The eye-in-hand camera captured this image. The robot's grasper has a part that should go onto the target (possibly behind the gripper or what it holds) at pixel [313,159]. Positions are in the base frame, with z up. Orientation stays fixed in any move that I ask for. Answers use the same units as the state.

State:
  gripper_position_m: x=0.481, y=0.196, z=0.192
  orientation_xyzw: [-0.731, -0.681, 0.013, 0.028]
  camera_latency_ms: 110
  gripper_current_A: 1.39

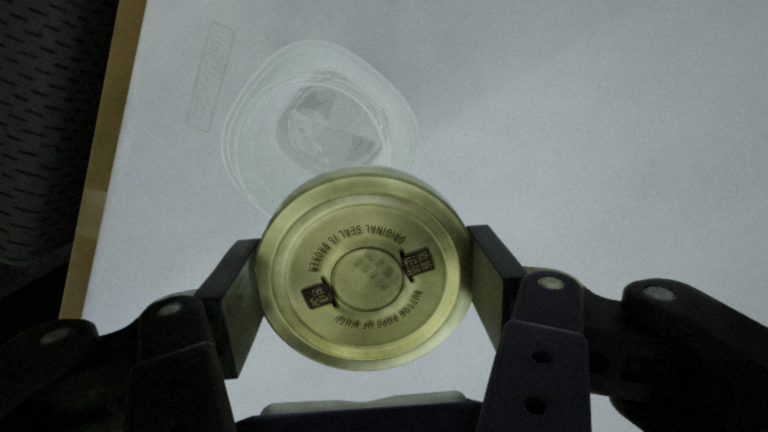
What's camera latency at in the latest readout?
110 ms
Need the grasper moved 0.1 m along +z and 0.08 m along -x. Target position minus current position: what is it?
x=-0.080, y=0.000, z=0.100
